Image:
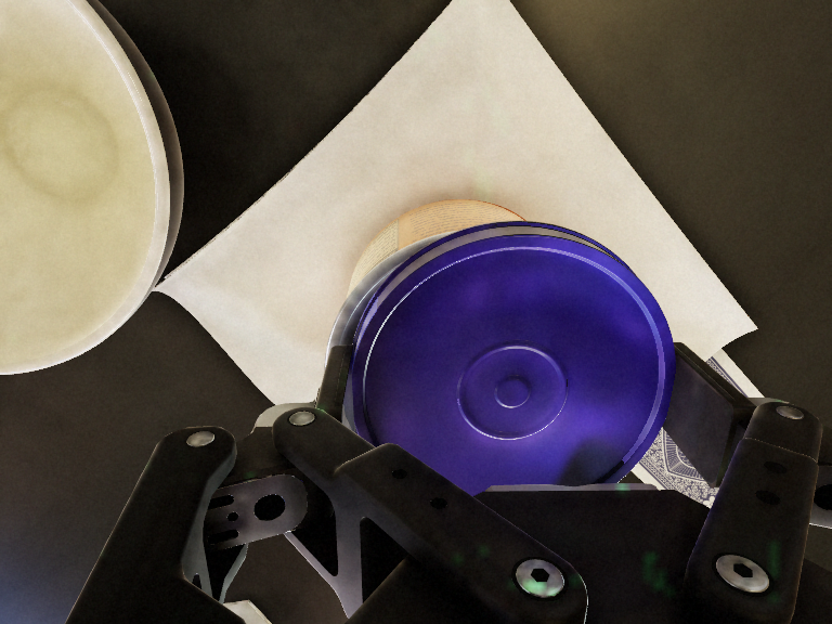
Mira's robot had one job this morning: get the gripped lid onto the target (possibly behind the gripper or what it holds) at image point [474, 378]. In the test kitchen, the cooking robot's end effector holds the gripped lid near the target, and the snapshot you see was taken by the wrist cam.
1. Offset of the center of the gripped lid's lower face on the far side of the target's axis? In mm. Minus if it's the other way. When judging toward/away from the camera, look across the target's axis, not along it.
-0.5
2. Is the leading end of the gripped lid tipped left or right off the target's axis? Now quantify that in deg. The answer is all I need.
0 deg
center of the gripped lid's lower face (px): [505, 373]
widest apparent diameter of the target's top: 302 px
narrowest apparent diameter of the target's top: 267 px
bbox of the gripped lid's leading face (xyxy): [350, 220, 659, 499]
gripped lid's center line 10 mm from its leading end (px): [512, 391]
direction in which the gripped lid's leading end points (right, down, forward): [-0.03, -0.36, 0.93]
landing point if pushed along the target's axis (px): [503, 368]
